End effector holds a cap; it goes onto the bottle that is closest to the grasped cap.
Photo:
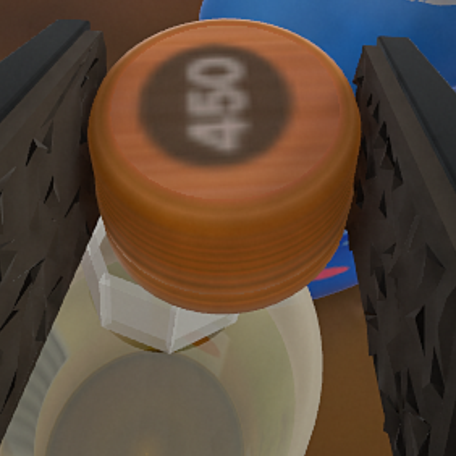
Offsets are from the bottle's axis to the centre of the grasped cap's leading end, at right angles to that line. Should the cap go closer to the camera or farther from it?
Closer

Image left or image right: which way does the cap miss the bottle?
Image right

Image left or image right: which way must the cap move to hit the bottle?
Image left

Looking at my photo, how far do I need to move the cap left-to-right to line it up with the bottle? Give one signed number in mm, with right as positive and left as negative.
-6.2 mm

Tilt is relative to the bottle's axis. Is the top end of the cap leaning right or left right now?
Left

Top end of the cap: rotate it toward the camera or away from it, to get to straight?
Toward

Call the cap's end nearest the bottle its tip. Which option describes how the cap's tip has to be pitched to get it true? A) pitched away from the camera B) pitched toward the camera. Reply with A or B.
A
